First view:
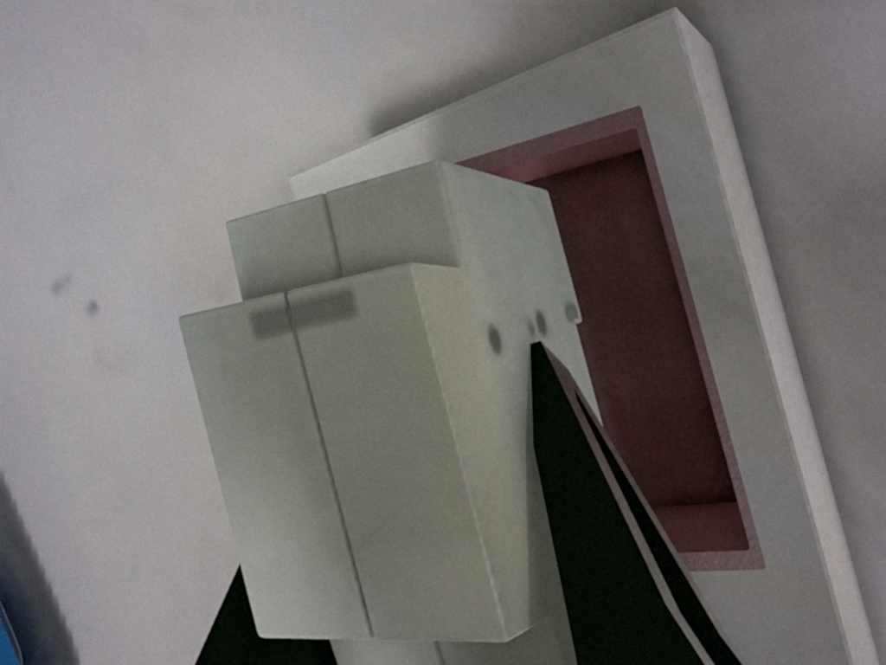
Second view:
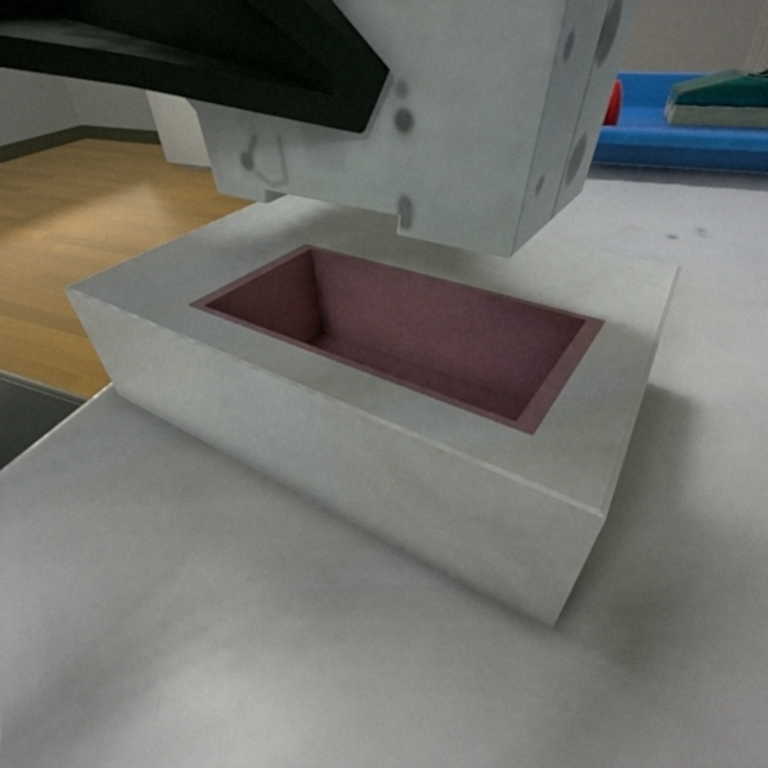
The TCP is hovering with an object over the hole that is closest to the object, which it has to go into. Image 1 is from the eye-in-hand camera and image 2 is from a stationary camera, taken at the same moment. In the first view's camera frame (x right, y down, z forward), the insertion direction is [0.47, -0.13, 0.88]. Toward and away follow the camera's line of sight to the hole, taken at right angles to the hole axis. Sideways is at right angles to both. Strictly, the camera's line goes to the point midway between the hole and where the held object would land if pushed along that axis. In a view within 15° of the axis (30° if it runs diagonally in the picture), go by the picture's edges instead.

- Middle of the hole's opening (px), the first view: [590, 355]
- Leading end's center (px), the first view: [508, 409]
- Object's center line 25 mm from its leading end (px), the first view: [441, 449]
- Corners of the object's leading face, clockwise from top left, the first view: [372, 234], [543, 175], [657, 602], [476, 615]
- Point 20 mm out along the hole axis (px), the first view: [553, 375]
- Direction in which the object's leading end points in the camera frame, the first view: [0.44, -0.13, 0.89]
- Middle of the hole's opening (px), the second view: [387, 312]
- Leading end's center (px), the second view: [390, 195]
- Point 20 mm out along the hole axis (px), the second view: [384, 225]
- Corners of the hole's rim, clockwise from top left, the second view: [203, 305], [305, 246], [586, 319], [529, 426]
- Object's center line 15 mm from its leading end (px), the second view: [387, 114]
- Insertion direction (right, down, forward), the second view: [0.03, 0.76, 0.65]
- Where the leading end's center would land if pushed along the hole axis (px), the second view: [392, 292]
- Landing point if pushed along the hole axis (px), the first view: [555, 383]
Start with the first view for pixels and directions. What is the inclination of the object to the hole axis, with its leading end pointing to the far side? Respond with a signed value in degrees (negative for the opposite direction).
1.5
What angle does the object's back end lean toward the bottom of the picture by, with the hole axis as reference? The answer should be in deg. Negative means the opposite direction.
1.0
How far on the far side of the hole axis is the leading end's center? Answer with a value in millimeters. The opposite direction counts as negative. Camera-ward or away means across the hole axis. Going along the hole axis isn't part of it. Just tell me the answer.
9
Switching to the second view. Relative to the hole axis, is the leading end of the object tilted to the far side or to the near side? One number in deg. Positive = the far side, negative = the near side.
1.1
